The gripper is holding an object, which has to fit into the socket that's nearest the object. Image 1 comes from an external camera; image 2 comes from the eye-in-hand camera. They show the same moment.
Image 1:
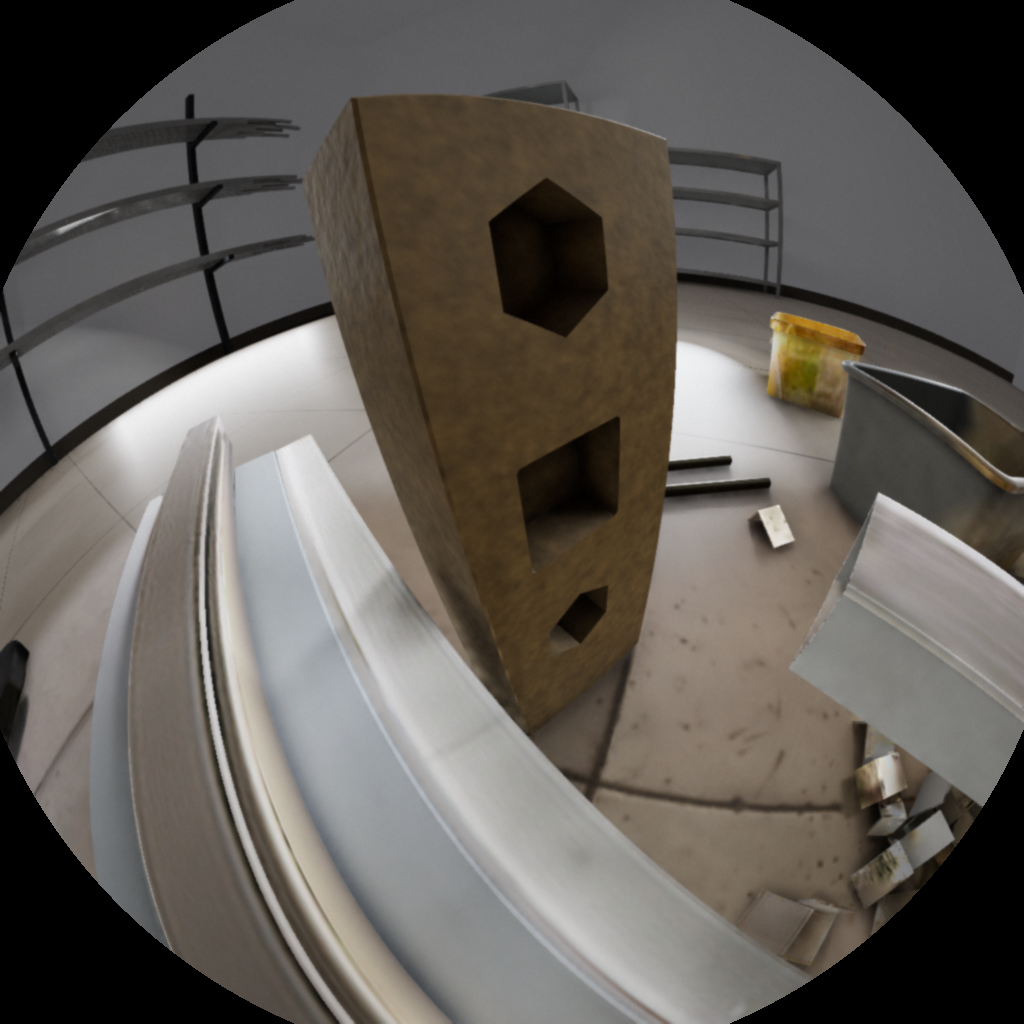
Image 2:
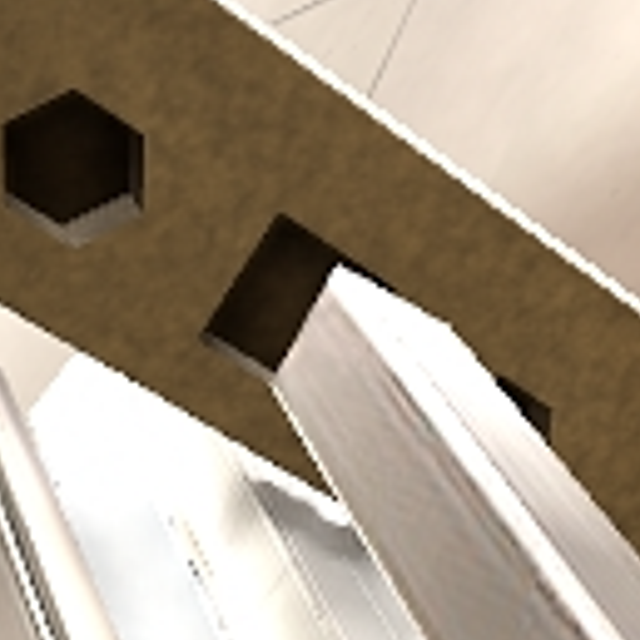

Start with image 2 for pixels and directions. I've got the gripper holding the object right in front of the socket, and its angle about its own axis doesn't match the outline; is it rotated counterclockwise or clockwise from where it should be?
It's rotated 5° counterclockwise from where it should be.
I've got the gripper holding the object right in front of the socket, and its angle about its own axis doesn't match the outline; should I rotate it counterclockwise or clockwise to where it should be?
Rotate it 5° clockwise.
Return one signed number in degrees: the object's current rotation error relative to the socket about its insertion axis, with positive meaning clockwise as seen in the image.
-5
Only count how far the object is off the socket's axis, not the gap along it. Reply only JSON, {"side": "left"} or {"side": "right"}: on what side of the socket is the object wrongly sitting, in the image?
{"side": "left"}
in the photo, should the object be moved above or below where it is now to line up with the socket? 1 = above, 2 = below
2
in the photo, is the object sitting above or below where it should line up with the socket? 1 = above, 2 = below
1
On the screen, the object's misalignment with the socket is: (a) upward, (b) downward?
(a) upward
